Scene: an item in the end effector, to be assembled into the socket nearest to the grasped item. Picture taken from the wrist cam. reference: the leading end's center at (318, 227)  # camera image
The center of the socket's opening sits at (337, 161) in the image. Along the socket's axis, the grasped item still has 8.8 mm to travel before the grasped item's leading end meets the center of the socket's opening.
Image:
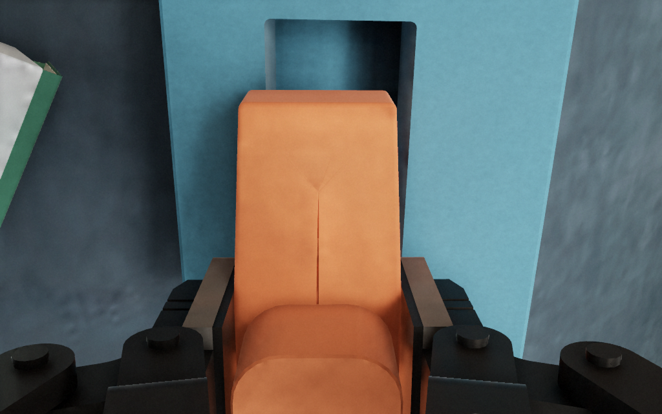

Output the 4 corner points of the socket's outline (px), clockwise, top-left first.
(264, 18), (417, 21), (400, 282), (270, 281)

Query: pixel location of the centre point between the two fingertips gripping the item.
(318, 311)

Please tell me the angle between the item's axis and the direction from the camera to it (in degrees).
19 degrees

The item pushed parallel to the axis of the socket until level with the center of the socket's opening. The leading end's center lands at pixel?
(319, 211)

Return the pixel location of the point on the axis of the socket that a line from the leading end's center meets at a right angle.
(338, 176)

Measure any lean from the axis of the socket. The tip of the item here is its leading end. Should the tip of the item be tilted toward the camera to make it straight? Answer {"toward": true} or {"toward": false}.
{"toward": true}

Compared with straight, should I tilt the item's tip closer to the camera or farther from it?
Closer to the camera.

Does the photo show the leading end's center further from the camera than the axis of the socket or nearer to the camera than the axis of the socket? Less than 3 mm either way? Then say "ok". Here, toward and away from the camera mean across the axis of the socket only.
Further

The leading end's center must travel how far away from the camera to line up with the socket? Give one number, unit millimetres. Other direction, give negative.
-13.0

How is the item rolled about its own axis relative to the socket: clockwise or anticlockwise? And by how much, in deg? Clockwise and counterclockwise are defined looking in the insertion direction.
Anticlockwise, 1 degree
